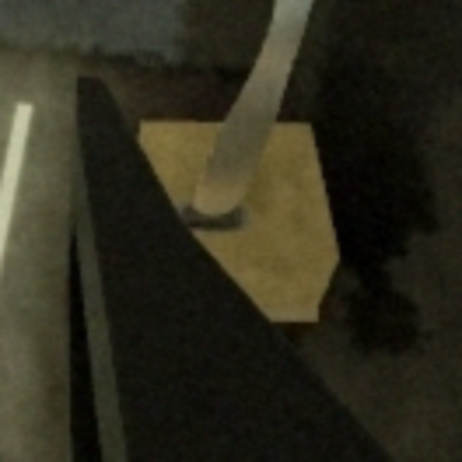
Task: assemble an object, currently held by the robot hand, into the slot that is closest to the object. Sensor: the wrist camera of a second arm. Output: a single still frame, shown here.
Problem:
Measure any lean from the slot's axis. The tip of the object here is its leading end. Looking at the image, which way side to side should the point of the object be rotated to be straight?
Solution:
Right
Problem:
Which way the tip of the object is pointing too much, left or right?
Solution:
It points too much to the left.
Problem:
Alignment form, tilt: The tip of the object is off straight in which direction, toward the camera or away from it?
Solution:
The tip is off straight by 4° away from the camera.
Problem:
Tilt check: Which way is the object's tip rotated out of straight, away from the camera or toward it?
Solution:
The tip is rotated 4° away from the camera.
